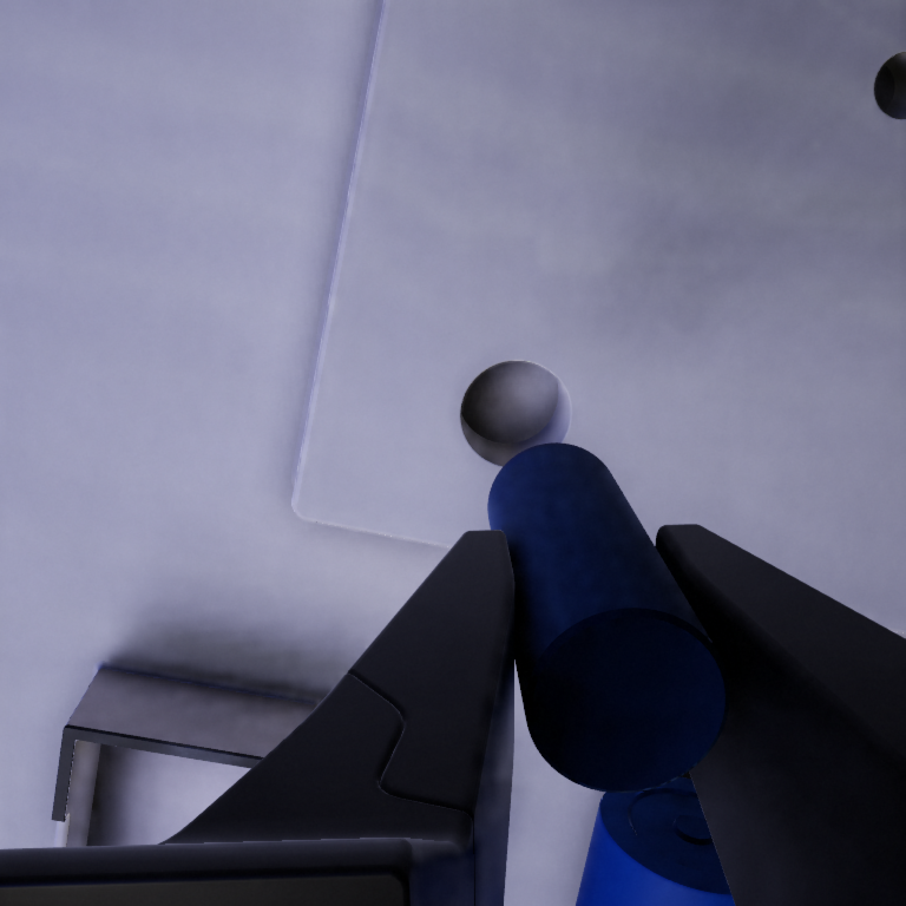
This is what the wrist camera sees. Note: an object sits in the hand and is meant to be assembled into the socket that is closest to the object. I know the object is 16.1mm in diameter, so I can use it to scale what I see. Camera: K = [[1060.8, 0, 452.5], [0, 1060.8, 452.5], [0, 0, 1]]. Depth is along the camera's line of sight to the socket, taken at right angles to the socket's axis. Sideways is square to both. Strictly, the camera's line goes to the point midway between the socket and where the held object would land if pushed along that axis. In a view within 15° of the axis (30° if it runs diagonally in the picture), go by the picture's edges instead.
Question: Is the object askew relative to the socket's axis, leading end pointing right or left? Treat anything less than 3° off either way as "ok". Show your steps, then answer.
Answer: Leading end at (553, 505)
30 mm back along its center line: (590, 605)
If it were straight, that would be at (593, 608)
The difference has a component of 1.6 px left
At about 10.52 px/mm, that's 1.6 / 10.52 = 0.2 mm
Its tail end leans asin(0.2 / 30) = 0° that way
Answer: ok

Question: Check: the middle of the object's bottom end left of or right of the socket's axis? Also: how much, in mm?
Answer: right, 0.3 mm

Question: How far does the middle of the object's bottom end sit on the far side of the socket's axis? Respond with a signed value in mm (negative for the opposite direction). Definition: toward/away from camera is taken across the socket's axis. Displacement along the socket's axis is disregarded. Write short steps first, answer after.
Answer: Leading end at (553, 505), socket at (515, 414)
Gap along the axis ≈ 35.0 mm
Pushed straight in, it lands at (523, 430)
Its miss has a component of 17.6 px away from the camera
Scale that way ≈ 6.26 px/mm
Offset = 17.6 / 6.26 = 2.8 mm
Answer: 2.8

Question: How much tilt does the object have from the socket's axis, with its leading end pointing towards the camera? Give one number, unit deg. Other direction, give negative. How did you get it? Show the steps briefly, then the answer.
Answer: Leading end at (553, 505)
30 mm back along its center line: (590, 605)
If it were straight, that would be at (593, 608)
The difference has a component of 3.7 px towards the camera
At about 9.56 px/mm, that's 3.7 / 9.56 = 0.4 mm
Its tail end leans asin(0.4 / 30) = 1° that way, so its leading end points away from the camera
Answer: -1
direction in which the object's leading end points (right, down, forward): [-0.03, -0.27, 0.96]
